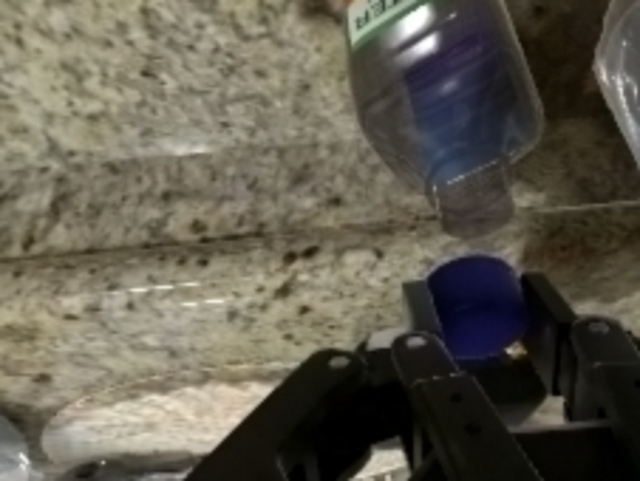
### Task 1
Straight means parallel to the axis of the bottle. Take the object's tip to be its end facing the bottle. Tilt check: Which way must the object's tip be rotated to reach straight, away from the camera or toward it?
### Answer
The tip must be rotated 9.8° toward the camera.

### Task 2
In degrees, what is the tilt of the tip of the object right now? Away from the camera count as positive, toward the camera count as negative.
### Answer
+9.8°

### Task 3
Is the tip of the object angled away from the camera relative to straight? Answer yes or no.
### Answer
yes

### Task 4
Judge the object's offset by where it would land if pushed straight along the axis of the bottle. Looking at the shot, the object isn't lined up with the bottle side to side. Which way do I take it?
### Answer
Right
